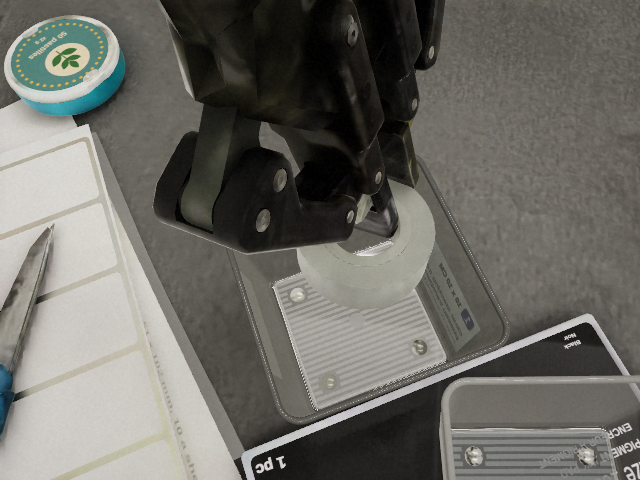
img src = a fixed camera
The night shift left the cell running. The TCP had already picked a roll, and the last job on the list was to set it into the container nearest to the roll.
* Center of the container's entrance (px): (357, 273)
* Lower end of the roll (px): (362, 249)
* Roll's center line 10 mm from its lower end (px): (363, 237)
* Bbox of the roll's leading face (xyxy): [297, 197, 427, 309]
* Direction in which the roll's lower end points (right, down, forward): [0.01, 0.52, 0.86]
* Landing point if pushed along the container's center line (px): (361, 258)
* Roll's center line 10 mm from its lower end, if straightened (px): (362, 239)
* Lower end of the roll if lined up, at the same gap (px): (357, 265)
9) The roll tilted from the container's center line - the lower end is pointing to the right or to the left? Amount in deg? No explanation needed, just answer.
3° left
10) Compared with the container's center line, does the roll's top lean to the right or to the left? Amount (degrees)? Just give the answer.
3° right
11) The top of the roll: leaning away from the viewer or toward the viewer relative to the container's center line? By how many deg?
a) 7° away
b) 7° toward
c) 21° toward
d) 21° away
a
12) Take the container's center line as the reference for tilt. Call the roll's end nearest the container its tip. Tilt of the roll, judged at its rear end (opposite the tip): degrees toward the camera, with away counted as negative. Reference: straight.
-7°
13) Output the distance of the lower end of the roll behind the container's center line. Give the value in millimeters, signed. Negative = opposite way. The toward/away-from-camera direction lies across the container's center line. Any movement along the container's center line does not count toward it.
6.9
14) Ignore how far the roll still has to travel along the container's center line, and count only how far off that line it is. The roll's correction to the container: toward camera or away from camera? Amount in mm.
Toward camera, 6.9 mm.
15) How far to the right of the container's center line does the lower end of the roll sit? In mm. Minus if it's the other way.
1.9
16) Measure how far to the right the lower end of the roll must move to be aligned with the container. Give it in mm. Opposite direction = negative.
-1.9
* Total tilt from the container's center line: 7°
